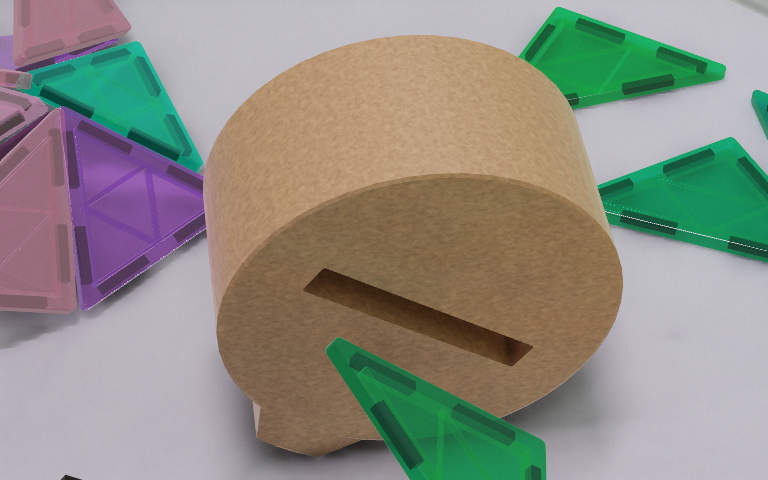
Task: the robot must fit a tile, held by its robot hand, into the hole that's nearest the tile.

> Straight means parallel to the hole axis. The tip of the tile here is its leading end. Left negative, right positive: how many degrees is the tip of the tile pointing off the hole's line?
10.0°
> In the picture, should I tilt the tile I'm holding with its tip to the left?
Yes
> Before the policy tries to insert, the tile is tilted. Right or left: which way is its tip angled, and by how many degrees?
Right, 10.0 degrees
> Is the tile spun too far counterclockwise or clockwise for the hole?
Counterclockwise
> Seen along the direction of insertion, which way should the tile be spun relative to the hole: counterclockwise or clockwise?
It should be spun clockwise.
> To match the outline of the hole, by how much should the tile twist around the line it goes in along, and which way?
Clockwise, 1.8°.
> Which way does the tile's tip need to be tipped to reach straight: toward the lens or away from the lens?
Toward the lens, by 6.6°.
